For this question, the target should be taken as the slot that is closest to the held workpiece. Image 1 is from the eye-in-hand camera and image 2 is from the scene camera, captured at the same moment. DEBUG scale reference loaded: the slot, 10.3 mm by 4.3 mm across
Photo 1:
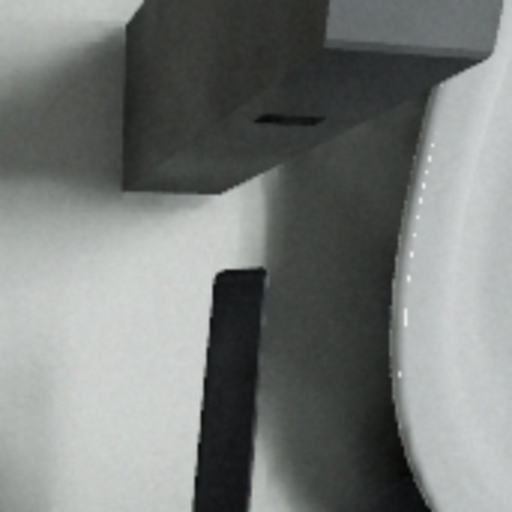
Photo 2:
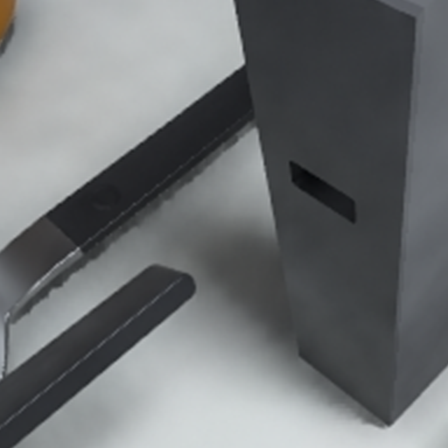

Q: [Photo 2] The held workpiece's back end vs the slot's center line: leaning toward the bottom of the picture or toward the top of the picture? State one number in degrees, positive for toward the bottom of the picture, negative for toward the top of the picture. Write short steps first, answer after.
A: Leading end at [179, 273]
10 mm back along its center line: [112, 327]
If it were straight, that would be at [115, 331]
The difference has a component of 4.9 px toward the top of the picture
At about 9.15 px/mm, that's 4.9 / 9.15 = 0.5 mm
Its back end leans asin(0.5 / 10) = 3° that way, so its leading end points toward the bottom of the picture
Final answer: -3

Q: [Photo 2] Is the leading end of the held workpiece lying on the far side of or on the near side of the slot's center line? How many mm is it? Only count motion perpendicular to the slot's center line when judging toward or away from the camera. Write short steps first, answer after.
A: Photo 2: leading end at [179, 273], slot at [322, 191]
Photo 1: leading end at [241, 268], slot at [289, 120]
Let g be the gap along the axis, d the offset away from photo 2's camera, and s the offset downward in photo 2
s ≈ -4.1 mm
In photo 2 it looks 17.9 mm out along the axis: 0.89 g + 0.46 d + 0.01 s = 17.9
In photo 1 it looks -4.9 mm across the axis (right is positive): -0.86 d + 0.51 s = -4.9
Solving: g = 18.5 mm, d = 3.3 mm
Final answer: 3.3 mm to the far side

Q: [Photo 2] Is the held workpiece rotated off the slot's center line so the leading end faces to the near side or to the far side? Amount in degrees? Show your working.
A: If it were straight, the held workpiece would be seen about 75° from end-on
It's seen about 73° from end-on
Its back end leans 75 - 73 = 2° to the near side, so its leading end points to the far side
Final answer: 2° to the far side

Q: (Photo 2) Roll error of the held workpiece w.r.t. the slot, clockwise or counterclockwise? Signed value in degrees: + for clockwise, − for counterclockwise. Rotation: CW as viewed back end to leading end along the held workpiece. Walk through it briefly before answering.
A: Across its leading end, its midline runs from [173, 262] to [186, 283]
Matched to the slot, that would run from [177, 265] to [182, 280]
So it's rolled about 30° counterclockwise
Final answer: -30
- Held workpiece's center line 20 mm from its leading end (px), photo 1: [229, 407]
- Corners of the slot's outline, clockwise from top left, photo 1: [251, 122], [263, 114], [328, 117], [313, 126]
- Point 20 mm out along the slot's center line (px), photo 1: [272, 279]
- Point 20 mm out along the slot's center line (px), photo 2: [200, 304]
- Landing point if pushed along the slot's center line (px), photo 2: [290, 174]
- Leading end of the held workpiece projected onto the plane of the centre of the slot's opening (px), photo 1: [255, 119]

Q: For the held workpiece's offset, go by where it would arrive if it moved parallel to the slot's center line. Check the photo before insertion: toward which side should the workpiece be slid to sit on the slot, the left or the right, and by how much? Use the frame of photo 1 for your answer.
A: The right, 4.9 mm

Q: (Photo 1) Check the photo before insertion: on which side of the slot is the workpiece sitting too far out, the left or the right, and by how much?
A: The left, 4.9 mm
